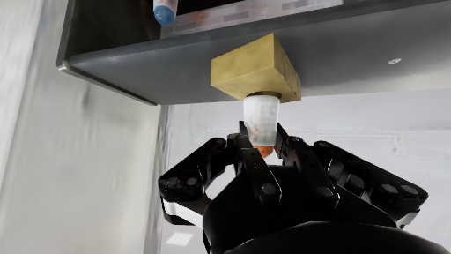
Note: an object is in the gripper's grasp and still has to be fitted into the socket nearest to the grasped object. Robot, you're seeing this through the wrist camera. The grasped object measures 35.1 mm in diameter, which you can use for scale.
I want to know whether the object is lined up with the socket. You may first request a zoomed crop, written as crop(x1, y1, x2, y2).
crop(180, 70, 300, 190)
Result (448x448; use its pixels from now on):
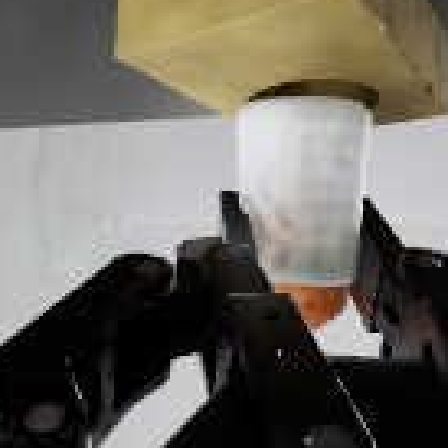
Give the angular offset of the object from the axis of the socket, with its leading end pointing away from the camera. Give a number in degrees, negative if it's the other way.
-8
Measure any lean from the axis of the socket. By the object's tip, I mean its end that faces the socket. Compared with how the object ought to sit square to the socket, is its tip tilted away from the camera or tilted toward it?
Toward it
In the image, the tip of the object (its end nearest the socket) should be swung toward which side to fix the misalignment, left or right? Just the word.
left
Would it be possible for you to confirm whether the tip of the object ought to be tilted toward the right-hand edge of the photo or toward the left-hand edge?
It ought to be tilted toward the left-hand edge.
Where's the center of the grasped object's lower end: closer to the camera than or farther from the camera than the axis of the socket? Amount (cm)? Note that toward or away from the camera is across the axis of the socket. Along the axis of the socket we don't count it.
Unclear from this view: somewhere between 1.60 cm closer and 0.40 cm closer. I'd look again from closer, or from another side.
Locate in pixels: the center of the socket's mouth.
(311,103)
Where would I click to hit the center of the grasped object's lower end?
(302,107)
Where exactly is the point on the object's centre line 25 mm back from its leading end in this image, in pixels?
(298,199)
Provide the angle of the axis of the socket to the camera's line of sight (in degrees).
71
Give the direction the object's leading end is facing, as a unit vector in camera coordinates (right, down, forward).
[0.04, -1.00, 0.00]
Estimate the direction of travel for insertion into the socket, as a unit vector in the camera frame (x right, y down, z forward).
[0.03, -0.99, 0.15]
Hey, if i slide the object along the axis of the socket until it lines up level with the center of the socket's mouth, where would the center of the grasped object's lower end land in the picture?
(302,97)
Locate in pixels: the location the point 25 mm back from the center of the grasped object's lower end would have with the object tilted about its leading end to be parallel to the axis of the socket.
(303,198)
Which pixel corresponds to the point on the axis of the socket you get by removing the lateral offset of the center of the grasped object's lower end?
(311,113)
